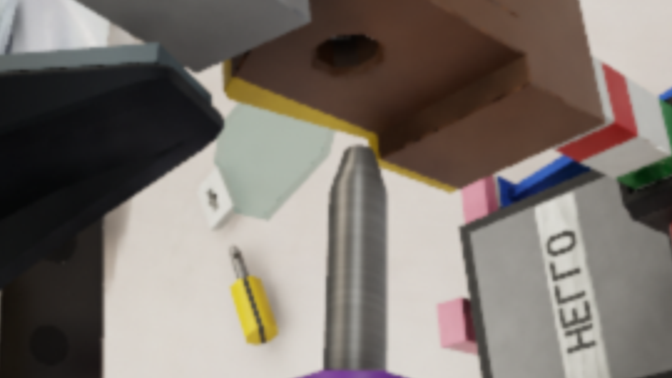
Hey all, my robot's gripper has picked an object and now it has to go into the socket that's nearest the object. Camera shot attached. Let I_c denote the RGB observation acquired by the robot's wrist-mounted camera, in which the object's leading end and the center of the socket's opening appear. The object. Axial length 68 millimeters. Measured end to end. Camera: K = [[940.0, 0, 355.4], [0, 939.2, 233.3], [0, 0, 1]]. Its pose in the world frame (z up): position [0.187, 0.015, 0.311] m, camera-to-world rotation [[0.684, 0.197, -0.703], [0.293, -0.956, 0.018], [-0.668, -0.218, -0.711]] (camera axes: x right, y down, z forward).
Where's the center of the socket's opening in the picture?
(347, 55)

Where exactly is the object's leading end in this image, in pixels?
(359, 151)

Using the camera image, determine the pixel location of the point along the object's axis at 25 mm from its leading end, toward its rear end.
(355, 346)

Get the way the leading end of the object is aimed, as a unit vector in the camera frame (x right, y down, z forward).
[0.02, -0.90, 0.44]

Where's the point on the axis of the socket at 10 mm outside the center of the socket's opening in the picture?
(355, 127)

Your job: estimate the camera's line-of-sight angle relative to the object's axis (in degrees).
59.2 degrees

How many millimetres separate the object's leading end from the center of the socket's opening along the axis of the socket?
11 mm

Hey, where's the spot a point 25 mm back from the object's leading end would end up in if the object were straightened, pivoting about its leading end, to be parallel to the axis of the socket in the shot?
(381, 349)

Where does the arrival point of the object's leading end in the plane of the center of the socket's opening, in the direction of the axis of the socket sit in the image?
(350, 72)

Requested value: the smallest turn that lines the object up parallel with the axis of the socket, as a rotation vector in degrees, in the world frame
[6, 4, 2]

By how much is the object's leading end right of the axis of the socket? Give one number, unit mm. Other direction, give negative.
0

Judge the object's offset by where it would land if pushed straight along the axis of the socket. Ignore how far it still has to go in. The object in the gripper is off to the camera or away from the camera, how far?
Away from the camera, 4 mm.

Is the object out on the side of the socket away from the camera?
Yes

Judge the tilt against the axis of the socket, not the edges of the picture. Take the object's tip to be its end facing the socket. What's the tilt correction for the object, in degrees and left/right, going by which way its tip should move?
6.3° left

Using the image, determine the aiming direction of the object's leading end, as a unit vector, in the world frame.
[-0.47, 0.87, -0.13]

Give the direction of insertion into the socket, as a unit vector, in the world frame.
[-0.51, 0.86, 0.00]

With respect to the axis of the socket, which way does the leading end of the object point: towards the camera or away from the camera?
Away

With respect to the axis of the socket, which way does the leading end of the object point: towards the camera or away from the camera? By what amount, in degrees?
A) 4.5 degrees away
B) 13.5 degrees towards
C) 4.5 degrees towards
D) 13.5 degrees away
A

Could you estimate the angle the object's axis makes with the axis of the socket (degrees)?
7.7 degrees
